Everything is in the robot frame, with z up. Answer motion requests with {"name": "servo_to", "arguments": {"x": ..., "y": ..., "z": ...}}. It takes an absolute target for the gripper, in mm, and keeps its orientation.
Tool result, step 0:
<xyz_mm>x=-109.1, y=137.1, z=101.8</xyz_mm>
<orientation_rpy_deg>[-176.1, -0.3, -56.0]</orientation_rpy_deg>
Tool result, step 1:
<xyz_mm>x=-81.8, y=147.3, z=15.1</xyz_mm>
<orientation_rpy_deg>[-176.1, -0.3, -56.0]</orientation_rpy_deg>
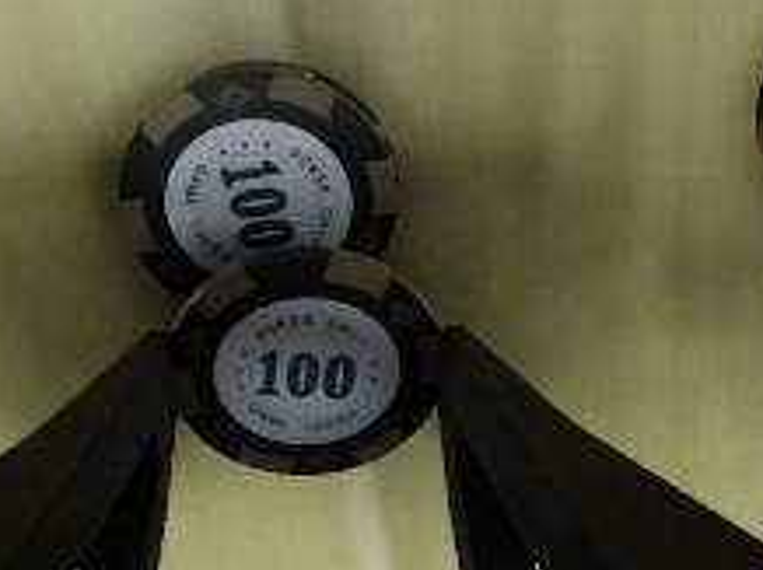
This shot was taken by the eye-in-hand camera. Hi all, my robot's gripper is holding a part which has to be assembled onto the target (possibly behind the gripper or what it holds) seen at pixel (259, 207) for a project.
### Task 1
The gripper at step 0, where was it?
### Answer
x=-109.1, y=137.1, z=101.8
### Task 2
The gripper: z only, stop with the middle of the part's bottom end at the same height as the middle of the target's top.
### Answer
{"name": "servo_to", "arguments": {"x": -81.8, "y": 147.3, "z": 6.8}}
